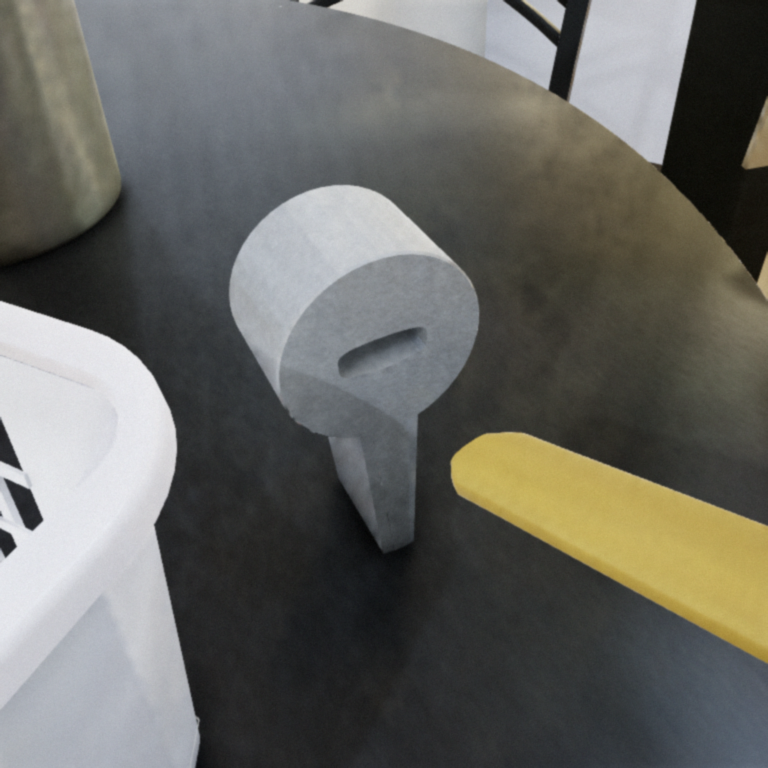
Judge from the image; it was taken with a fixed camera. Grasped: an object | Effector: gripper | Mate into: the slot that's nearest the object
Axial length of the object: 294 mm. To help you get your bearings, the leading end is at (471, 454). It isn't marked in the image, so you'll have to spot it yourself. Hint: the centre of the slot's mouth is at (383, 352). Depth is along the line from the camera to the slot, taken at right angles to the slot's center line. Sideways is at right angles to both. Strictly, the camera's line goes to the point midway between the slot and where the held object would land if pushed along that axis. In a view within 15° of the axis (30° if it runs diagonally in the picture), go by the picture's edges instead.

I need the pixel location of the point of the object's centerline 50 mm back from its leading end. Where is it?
(689, 562)
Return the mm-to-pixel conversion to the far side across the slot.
3.0
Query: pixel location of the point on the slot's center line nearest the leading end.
(458, 448)
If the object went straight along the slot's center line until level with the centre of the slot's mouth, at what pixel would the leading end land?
(396, 359)
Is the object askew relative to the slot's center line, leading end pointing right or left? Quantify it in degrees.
Left, 19°
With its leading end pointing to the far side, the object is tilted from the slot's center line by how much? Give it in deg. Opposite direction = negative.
9
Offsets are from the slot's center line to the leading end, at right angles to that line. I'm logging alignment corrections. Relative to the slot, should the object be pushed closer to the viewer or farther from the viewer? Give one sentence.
It should be pushed closer to the viewer.
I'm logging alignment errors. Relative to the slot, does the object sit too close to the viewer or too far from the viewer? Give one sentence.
It sits too far from the viewer.
